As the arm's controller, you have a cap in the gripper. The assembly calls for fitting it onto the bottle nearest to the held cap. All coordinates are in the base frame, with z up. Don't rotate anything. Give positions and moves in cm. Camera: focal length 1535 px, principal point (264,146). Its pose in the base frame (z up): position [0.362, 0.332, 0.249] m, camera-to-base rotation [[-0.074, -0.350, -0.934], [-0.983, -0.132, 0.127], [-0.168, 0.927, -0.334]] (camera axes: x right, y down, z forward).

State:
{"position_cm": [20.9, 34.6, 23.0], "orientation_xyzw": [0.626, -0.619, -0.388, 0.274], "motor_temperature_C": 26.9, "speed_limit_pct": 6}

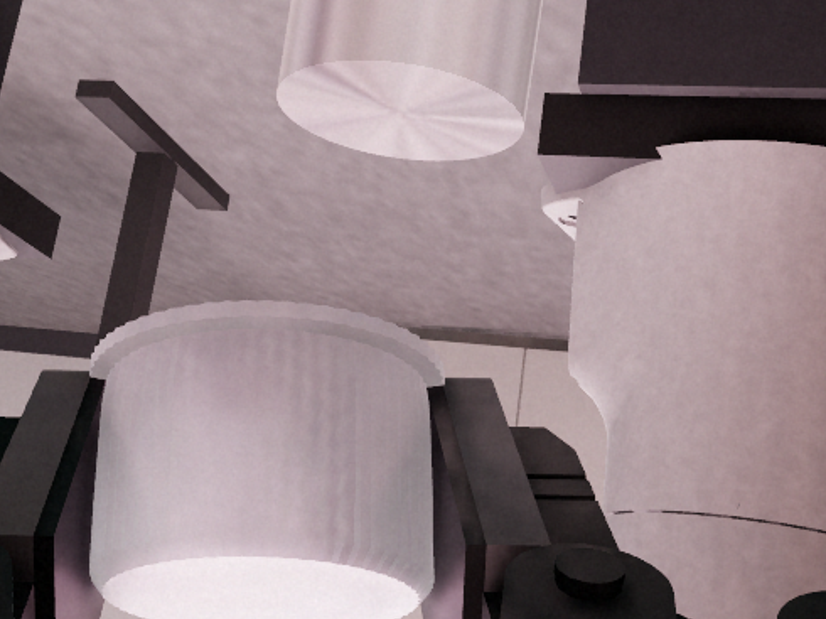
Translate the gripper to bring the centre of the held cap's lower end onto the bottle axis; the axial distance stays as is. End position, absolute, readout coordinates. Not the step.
[20.8, 33.7, 23.0]

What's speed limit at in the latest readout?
6%

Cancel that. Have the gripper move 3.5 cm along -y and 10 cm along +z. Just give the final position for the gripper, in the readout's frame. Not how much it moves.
[20.9, 31.1, 33.0]
